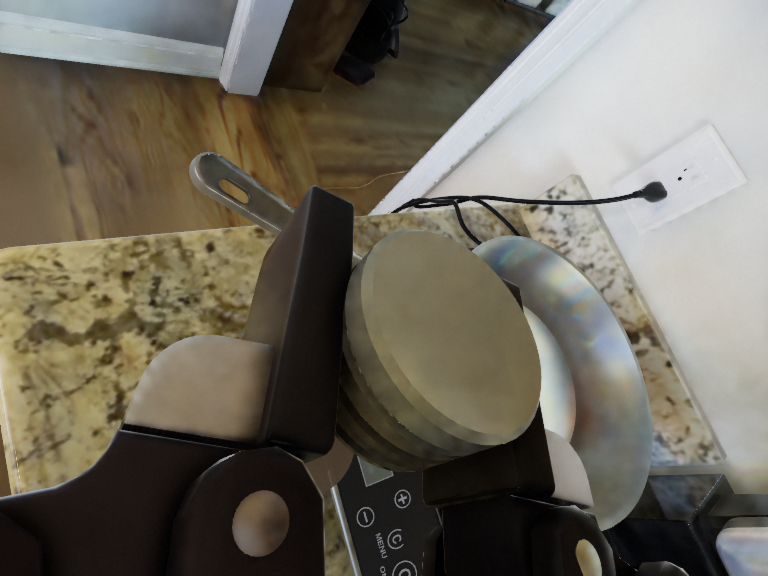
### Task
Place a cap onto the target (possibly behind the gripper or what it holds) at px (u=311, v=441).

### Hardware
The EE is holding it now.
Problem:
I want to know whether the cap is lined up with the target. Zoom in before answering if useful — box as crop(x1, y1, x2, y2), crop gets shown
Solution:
crop(160, 186, 550, 576)
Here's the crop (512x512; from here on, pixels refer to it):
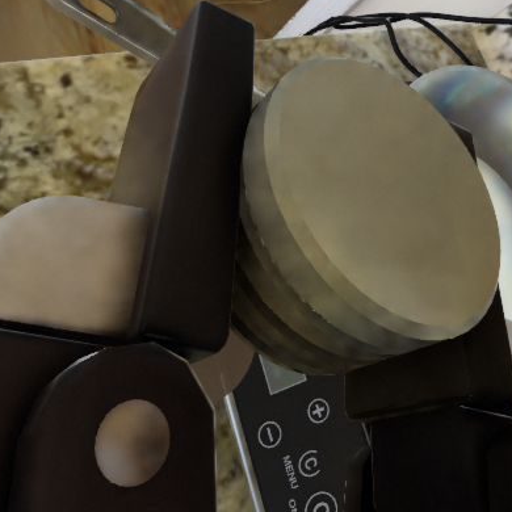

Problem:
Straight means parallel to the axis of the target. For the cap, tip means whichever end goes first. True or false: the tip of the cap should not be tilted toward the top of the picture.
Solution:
False

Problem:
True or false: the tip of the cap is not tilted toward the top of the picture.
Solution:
True

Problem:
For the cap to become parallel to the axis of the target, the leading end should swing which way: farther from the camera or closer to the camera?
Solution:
Farther

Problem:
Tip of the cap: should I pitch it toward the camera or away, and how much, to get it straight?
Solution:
Away, 6.7°

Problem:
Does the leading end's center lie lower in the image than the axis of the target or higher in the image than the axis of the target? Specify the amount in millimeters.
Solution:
Higher, 9 mm

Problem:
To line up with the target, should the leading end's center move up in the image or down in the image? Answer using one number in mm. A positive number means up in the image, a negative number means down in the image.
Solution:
-9

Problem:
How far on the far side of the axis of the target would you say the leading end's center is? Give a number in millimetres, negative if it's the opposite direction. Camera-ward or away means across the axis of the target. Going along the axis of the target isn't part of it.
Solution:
-4

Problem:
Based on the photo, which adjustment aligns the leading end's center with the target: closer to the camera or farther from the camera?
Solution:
Farther
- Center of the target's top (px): [198, 335]
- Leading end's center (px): [304, 238]
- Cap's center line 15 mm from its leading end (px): [387, 185]
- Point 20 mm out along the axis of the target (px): [243, 325]
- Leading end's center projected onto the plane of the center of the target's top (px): [168, 295]
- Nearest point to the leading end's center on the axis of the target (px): [352, 301]
